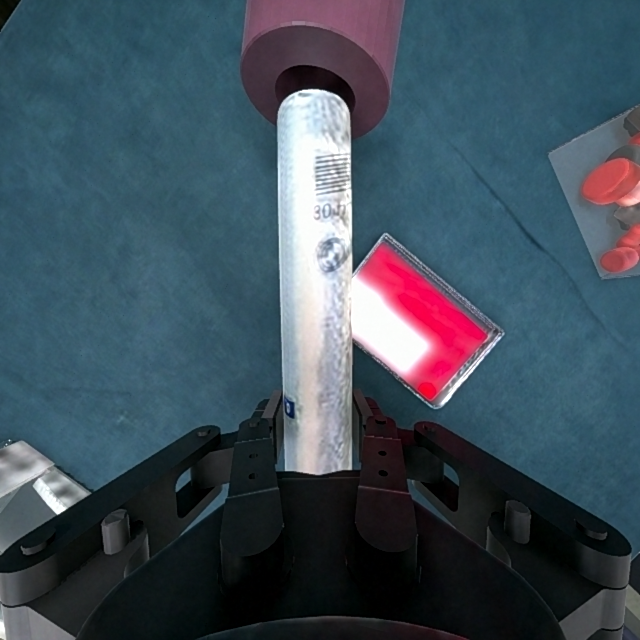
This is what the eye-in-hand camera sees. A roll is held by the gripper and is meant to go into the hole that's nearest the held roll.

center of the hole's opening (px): x=315, y=100
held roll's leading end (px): x=313, y=114
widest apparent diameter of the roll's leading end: 71 px
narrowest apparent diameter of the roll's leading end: 49 px
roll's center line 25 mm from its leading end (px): x=314, y=168
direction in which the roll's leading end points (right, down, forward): [-0.01, -1.00, -0.10]
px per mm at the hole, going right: 2.1
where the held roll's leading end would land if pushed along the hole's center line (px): x=314, y=105
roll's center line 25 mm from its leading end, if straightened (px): x=306, y=168
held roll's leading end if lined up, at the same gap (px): x=314, y=109
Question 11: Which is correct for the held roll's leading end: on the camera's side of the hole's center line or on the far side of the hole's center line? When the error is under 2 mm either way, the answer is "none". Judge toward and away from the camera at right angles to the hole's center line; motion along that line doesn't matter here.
far side
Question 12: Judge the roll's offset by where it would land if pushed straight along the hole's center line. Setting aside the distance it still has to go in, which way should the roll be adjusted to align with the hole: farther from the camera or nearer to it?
Nearer
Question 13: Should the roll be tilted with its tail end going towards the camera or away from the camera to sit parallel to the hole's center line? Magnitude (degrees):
1° away
